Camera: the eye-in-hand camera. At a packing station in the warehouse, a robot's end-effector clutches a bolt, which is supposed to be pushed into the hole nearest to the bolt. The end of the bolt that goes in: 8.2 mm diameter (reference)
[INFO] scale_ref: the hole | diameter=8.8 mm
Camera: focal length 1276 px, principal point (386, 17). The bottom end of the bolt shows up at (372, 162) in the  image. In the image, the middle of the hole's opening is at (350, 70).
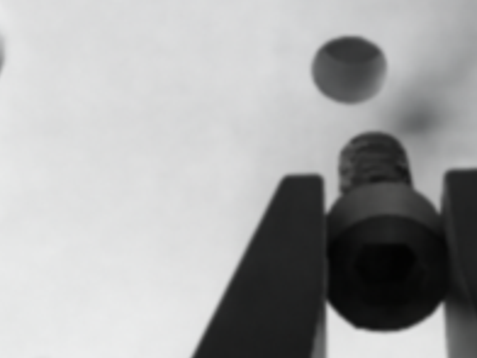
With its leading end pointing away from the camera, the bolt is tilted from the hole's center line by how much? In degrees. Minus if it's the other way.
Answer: 10

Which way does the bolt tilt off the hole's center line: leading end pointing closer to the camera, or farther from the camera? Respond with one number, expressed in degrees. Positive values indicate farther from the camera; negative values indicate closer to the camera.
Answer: 10

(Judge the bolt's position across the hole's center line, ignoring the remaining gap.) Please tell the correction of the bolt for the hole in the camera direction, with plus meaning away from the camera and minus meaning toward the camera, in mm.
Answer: -9.0 mm

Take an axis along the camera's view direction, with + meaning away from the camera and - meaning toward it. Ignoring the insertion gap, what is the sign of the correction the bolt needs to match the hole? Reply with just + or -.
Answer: -

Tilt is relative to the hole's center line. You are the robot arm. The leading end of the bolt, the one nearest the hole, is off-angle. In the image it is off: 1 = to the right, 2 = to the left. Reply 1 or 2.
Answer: 2

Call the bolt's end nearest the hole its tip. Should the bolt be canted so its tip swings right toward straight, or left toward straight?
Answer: Right

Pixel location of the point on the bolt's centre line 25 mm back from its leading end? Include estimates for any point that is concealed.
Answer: (384, 259)

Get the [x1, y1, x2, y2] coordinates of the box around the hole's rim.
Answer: [313, 37, 387, 103]

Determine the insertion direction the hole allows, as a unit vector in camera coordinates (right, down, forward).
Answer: [0.01, -0.44, 0.90]

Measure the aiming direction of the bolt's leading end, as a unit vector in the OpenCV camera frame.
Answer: [-0.06, -0.27, 0.96]

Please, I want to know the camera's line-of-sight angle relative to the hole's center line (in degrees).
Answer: 29°

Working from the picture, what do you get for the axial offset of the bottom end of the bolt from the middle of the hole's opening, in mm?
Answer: 5.6 mm

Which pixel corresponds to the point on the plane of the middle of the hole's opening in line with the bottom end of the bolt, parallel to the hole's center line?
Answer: (373, 137)

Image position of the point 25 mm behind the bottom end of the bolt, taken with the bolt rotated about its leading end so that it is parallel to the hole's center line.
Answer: (367, 298)
